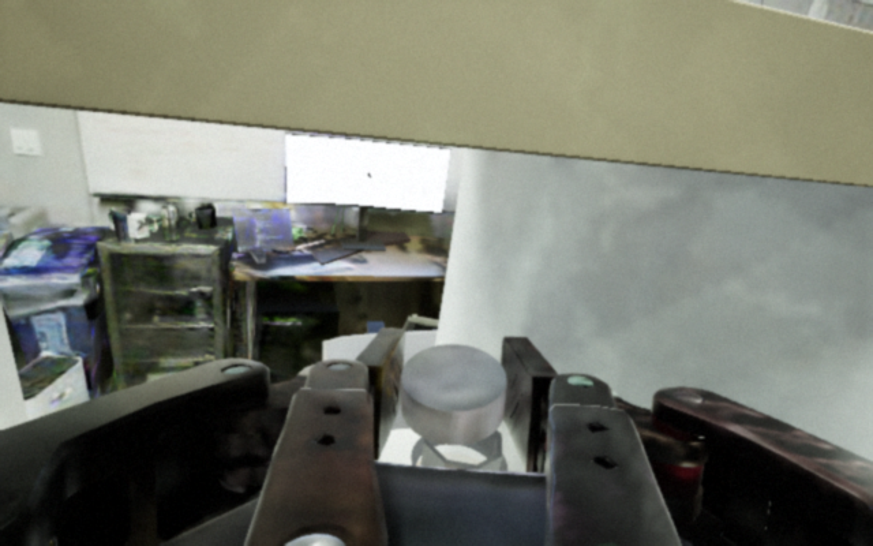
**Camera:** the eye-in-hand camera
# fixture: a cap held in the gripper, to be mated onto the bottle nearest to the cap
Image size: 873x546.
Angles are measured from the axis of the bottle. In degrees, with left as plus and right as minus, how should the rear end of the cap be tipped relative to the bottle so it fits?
-6°
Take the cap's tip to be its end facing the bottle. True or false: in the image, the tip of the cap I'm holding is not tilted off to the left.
True
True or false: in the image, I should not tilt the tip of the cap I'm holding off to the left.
False
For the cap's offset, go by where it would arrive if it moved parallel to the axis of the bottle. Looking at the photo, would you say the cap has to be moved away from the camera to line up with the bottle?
No
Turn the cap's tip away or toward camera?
toward
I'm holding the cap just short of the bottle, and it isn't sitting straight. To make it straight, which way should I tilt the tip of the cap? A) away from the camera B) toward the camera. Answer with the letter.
B
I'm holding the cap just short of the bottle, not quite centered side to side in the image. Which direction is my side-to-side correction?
Rightward.
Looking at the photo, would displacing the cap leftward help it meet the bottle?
No
